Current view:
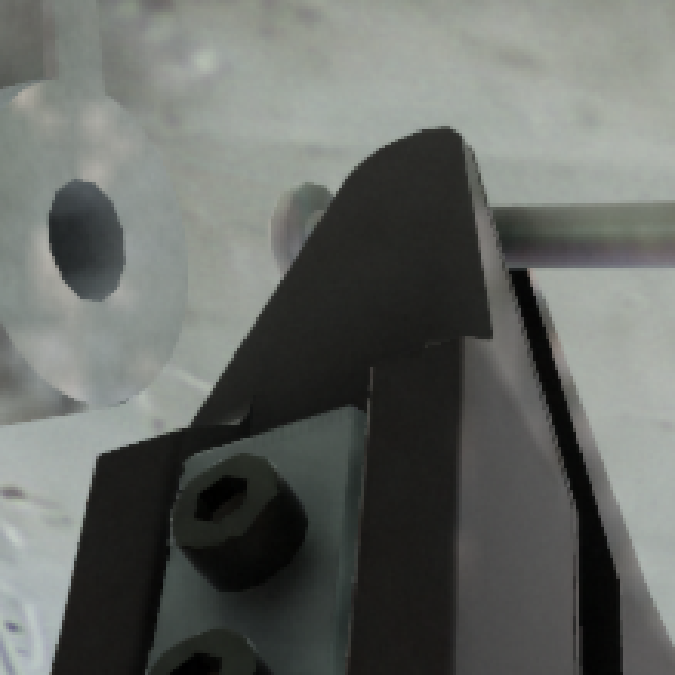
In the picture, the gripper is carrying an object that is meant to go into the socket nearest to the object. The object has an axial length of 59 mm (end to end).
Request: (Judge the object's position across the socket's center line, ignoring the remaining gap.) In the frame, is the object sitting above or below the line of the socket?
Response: Below
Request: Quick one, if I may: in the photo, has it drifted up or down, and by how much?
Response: Down, 2.5 mm
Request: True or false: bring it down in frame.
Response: False
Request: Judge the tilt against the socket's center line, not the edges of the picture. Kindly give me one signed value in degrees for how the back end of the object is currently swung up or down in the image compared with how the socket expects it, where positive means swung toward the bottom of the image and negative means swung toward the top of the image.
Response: +8°
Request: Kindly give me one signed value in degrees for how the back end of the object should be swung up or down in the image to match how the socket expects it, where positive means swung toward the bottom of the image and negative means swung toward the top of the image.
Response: -8°
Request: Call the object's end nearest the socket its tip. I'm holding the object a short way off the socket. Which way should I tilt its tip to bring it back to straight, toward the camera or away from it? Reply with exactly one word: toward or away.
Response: toward
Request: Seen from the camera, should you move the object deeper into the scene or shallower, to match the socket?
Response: Shallower
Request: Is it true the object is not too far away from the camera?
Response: No
